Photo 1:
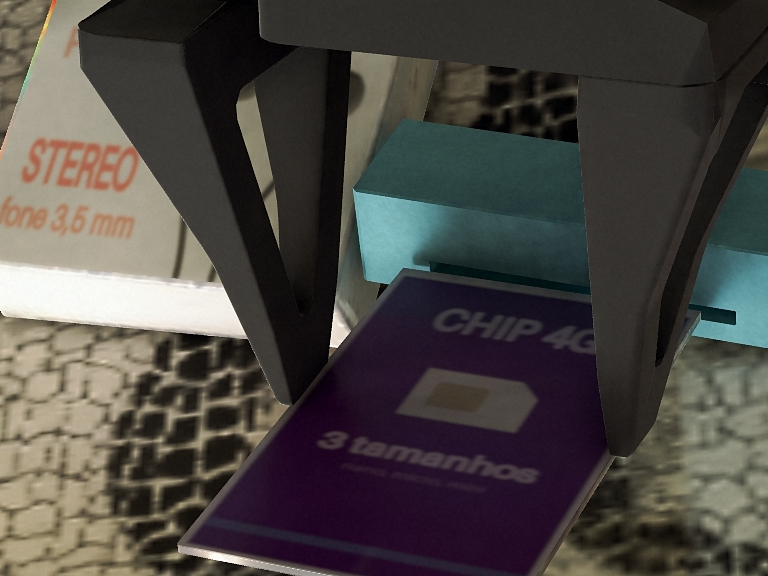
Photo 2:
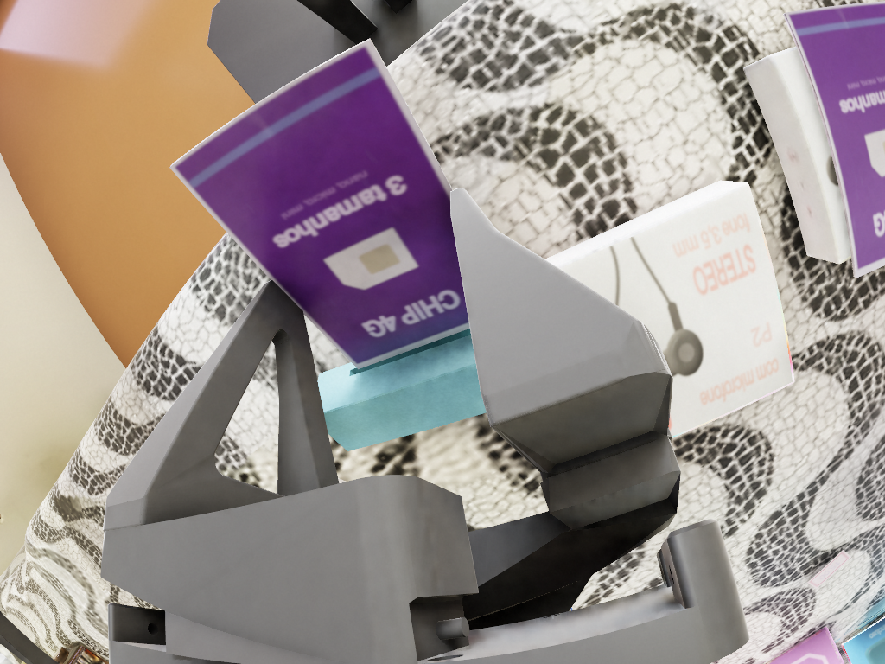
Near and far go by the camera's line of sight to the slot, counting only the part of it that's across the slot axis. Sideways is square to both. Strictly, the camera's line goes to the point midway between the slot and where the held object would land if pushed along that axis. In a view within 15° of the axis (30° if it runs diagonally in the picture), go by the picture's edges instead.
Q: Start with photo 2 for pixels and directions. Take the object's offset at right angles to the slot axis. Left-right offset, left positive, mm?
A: -4.1 mm

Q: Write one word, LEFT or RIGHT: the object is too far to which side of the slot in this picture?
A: RIGHT

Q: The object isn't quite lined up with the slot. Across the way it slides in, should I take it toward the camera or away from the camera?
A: away

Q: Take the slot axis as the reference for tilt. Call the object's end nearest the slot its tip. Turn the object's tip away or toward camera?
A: toward

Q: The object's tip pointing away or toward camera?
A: away
